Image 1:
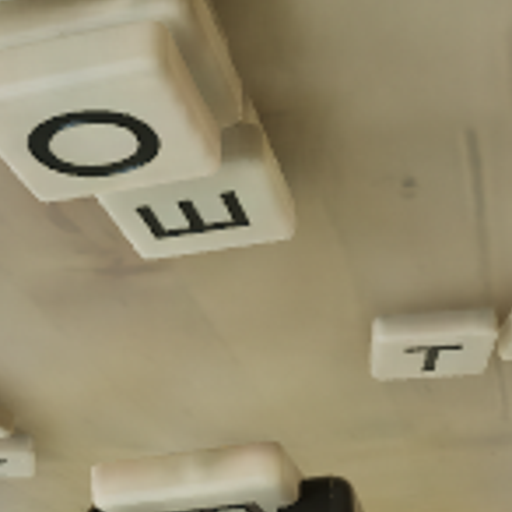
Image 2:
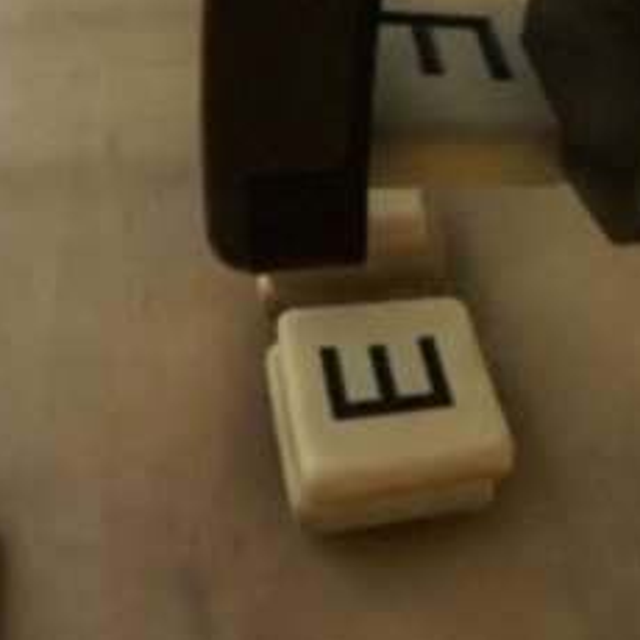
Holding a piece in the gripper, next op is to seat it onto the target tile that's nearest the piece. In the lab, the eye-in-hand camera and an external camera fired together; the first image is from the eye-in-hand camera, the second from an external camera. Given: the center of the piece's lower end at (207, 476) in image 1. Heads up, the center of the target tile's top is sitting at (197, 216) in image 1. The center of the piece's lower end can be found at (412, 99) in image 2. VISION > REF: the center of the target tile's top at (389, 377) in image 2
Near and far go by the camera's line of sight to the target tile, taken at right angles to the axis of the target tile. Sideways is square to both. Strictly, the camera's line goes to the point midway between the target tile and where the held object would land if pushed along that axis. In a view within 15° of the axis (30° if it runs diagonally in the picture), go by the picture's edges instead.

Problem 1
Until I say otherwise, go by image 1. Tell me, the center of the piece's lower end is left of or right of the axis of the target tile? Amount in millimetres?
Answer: 0 mm
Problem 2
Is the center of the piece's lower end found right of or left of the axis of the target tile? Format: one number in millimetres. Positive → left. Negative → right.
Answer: 0
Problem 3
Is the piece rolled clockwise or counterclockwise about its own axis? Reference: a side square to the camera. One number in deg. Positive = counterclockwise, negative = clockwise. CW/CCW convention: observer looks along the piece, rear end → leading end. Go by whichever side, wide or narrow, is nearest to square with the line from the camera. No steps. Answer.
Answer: 14
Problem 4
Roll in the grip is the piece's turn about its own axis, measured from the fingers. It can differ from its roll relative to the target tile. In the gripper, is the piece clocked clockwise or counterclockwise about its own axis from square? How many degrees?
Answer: Clockwise, 1°
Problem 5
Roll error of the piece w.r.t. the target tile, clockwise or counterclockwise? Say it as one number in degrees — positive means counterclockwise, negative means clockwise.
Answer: 0
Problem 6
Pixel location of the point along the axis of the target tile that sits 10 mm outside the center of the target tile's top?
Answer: (199, 301)
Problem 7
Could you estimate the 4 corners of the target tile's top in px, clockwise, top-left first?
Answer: (83, 188), (262, 158), (299, 241), (142, 264)
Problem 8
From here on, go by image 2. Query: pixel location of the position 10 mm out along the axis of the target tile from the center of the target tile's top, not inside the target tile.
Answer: (391, 300)
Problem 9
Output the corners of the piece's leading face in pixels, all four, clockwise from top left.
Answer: (276, 20), (510, 34), (578, 188), (283, 192)
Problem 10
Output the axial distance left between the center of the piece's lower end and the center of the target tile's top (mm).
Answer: 29 mm
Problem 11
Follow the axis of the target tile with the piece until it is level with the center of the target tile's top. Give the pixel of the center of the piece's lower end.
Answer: (391, 375)
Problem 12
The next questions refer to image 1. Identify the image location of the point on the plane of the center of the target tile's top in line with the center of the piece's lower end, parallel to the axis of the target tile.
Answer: (198, 214)
